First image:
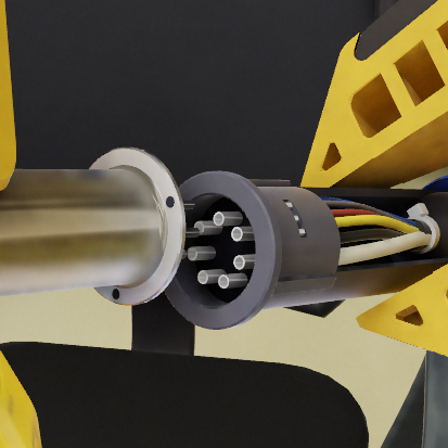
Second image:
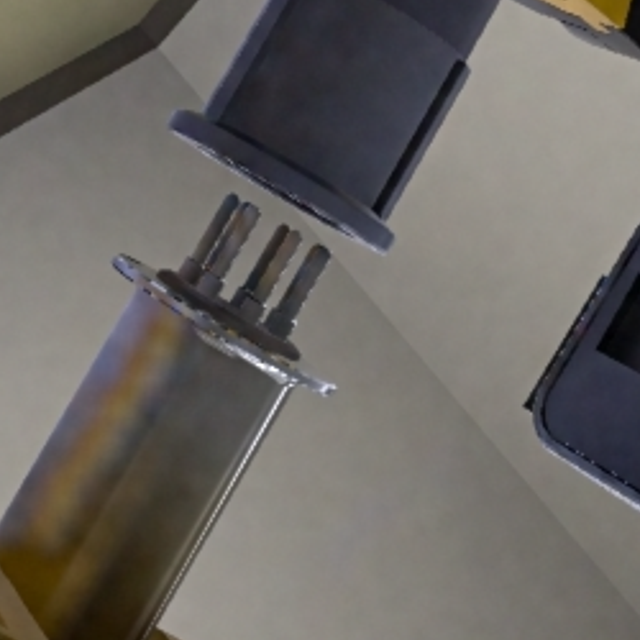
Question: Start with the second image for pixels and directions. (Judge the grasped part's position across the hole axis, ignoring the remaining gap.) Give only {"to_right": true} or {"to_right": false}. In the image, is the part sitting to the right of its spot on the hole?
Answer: {"to_right": true}
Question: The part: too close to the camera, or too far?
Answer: Too close
